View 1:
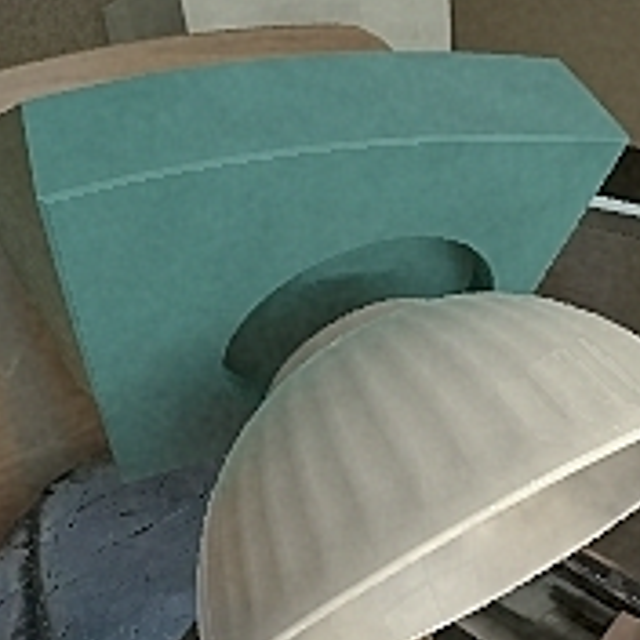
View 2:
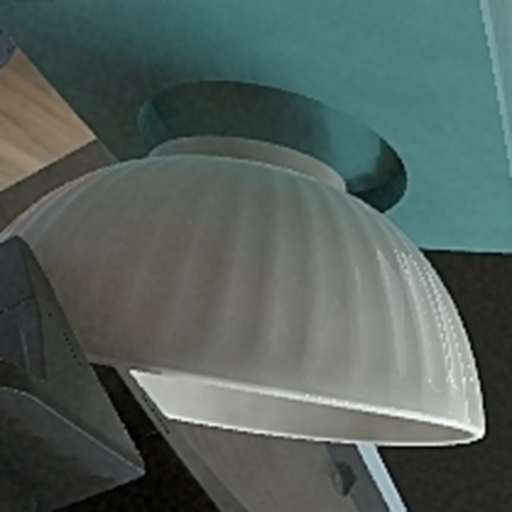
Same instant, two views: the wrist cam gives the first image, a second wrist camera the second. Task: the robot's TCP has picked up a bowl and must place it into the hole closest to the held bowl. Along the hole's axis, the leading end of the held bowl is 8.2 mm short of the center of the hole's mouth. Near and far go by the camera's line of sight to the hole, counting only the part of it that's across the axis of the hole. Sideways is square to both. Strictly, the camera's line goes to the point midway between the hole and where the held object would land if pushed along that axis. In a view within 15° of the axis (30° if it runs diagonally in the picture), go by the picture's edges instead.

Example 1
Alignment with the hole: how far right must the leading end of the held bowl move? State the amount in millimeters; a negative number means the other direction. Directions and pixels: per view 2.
4.9
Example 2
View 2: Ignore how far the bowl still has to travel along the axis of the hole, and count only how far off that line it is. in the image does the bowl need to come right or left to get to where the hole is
right
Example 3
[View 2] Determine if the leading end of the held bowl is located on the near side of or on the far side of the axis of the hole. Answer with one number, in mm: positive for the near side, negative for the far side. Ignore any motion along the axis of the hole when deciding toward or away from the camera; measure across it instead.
1.3
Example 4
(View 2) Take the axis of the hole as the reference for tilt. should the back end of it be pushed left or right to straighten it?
left
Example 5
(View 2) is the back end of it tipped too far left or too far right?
right
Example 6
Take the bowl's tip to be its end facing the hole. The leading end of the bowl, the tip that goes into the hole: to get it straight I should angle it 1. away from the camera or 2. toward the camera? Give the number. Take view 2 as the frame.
1
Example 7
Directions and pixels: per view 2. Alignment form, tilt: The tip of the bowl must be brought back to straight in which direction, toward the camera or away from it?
The tip must be brought back 3.5° away from the camera.
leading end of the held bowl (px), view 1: (359, 370)
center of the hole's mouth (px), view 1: (362, 336)
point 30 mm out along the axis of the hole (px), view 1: (405, 430)
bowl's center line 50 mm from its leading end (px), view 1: (452, 527)
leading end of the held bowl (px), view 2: (246, 179)
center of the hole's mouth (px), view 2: (269, 161)
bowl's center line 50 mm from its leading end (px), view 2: (214, 354)
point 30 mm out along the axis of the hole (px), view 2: (241, 256)
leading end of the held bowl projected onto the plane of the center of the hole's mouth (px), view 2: (253, 155)
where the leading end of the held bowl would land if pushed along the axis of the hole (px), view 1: (348, 346)
